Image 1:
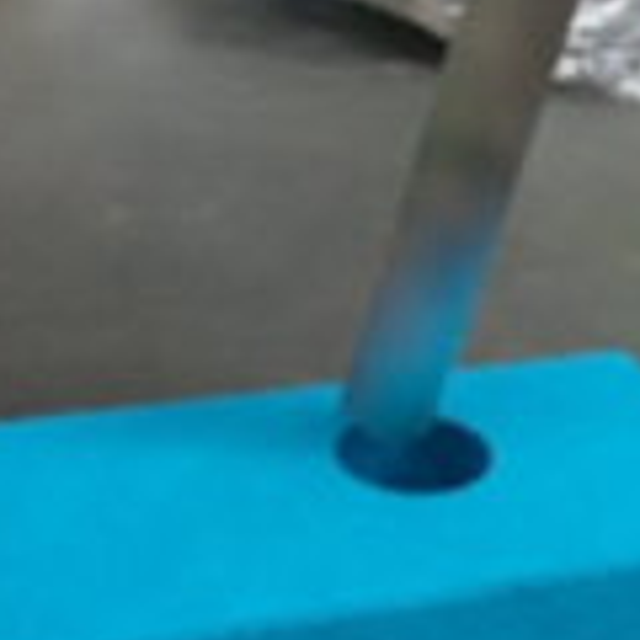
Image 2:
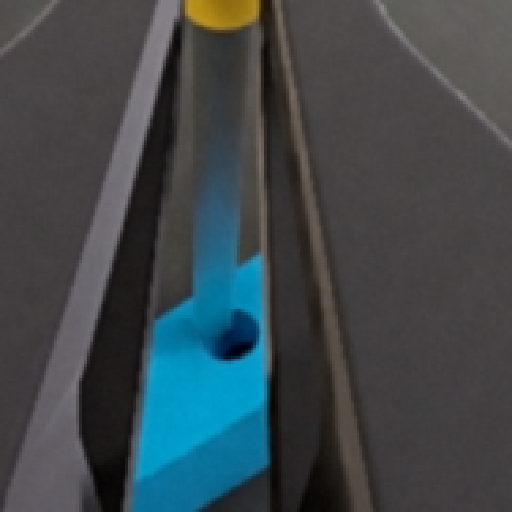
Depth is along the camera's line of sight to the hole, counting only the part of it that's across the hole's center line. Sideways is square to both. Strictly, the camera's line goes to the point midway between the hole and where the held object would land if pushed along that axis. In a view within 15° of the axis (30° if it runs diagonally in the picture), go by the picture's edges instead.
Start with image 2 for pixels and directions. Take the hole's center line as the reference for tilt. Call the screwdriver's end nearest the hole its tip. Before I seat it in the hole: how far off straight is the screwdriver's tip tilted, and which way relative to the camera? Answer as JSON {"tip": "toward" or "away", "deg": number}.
{"tip": "away", "deg": 7}
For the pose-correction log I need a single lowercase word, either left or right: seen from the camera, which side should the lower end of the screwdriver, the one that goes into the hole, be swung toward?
right
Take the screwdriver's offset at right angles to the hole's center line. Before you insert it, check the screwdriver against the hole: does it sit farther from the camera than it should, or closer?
Farther
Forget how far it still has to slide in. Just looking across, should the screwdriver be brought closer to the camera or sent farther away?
closer
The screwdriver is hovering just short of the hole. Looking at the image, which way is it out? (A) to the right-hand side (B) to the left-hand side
B
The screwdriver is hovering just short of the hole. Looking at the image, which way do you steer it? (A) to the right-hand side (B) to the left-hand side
A
